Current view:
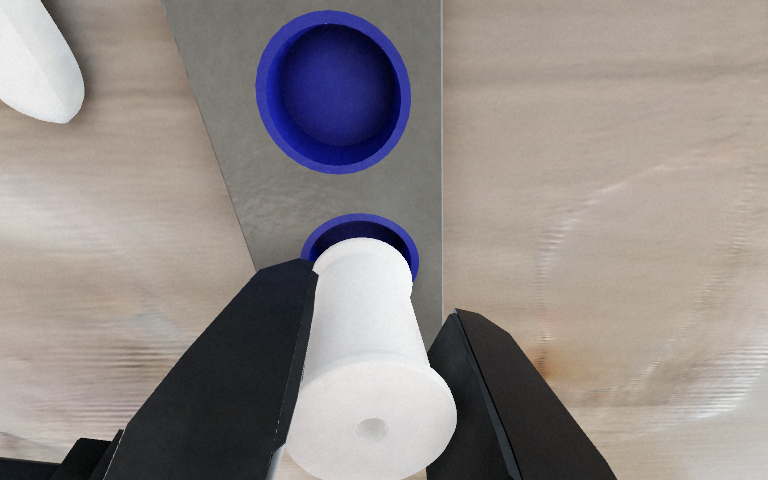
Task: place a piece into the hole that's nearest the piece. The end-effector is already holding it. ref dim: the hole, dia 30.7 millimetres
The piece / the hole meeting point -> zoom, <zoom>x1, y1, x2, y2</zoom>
<zoom>110, 90, 500, 480</zoom>
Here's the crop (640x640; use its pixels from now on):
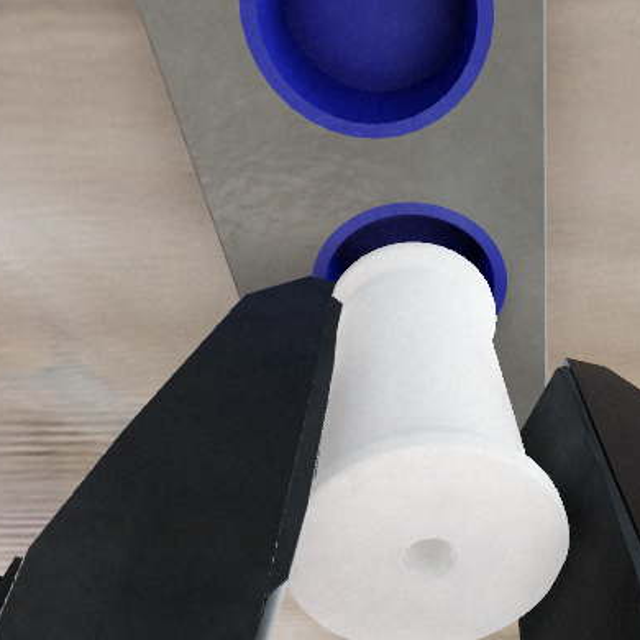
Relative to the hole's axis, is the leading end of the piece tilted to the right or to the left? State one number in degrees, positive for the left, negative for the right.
2
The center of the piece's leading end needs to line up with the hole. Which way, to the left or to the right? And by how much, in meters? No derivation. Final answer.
0.000 m
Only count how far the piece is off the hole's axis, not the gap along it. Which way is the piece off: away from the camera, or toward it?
away
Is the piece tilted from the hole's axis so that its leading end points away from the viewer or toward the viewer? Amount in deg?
8° away
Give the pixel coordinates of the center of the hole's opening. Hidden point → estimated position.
(410, 288)
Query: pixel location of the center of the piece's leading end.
(411, 318)
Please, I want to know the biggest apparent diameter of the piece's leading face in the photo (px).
167
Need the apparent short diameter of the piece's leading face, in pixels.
144
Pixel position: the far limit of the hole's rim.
(410, 352)
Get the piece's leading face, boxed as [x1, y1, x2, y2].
[327, 241, 493, 386]
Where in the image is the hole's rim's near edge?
(411, 214)
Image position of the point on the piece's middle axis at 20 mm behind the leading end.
(416, 386)
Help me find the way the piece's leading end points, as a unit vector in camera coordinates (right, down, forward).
[-0.10, -0.40, 0.91]
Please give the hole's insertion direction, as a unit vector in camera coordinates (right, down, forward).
[-0.05, -0.52, 0.85]
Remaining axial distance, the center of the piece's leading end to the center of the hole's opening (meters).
0.003 m
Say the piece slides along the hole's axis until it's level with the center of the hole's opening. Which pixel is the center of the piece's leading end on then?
(411, 306)
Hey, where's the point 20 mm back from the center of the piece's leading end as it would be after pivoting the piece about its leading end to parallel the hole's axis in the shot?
(411, 400)
